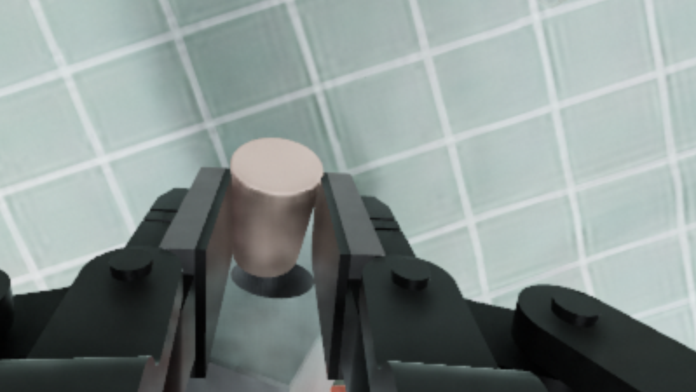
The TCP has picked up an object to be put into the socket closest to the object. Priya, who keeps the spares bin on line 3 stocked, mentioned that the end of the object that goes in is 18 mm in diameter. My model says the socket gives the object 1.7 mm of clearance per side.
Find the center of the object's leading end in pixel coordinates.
(265, 251)

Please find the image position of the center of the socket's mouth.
(272, 276)

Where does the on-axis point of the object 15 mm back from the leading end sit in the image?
(271, 205)

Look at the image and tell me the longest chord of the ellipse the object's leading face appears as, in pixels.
67 px

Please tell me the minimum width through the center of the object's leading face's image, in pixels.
52 px

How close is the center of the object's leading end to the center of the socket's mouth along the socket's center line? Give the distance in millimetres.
9.8 mm

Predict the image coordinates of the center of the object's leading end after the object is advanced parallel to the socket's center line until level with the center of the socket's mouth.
(260, 288)

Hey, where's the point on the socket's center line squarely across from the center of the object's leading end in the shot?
(277, 241)

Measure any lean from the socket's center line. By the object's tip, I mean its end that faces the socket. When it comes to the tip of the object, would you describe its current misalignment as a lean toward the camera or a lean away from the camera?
Away

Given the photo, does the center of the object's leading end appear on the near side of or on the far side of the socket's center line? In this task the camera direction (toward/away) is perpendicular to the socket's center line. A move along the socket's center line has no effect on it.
Near side

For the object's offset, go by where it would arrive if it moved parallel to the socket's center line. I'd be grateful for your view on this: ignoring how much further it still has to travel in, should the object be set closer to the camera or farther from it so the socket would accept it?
farther

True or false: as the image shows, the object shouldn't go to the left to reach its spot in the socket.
True

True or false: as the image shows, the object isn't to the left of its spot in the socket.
False
